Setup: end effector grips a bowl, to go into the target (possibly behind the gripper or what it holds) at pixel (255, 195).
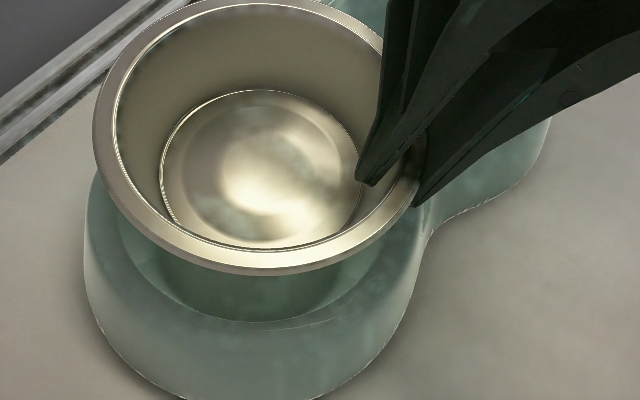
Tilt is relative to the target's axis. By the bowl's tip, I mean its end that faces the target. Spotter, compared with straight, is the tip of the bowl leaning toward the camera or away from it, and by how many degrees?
Away from the camera, 7°
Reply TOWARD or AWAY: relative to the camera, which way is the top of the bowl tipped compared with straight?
TOWARD
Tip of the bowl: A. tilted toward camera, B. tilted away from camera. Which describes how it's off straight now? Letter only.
B
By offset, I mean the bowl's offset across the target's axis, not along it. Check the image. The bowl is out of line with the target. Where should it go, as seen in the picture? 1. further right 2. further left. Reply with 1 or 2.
2
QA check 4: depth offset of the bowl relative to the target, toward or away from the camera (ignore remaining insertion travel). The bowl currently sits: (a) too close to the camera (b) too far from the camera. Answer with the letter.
b
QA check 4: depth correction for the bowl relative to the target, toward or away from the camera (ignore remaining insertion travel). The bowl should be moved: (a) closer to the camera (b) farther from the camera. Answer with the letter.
a
